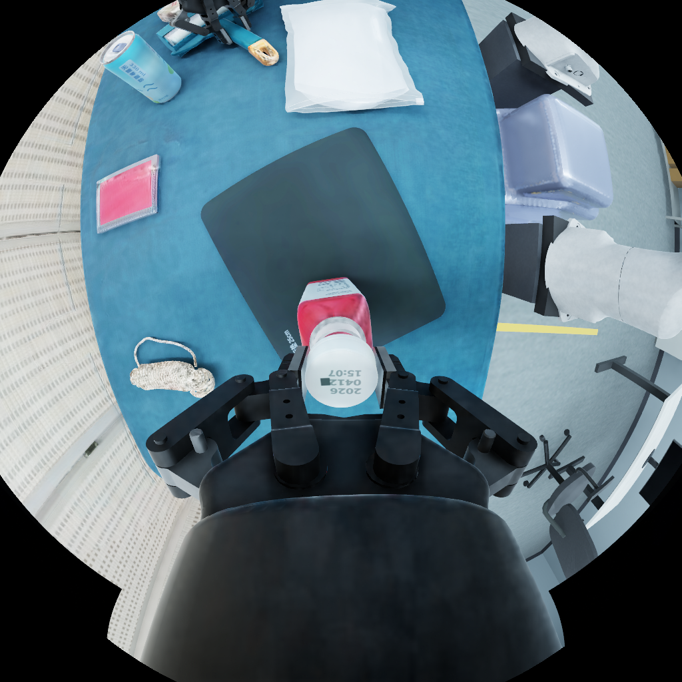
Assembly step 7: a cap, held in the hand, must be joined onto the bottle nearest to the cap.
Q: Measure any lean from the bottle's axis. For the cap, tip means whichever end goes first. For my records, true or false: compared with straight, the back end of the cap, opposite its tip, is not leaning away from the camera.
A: False
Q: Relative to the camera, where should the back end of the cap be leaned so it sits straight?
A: Toward the camera
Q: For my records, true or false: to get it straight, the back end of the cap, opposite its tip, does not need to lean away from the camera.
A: True
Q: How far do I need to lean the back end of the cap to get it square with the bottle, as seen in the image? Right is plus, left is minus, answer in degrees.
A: 4°
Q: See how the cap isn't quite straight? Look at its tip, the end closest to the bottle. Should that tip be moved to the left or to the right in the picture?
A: Left
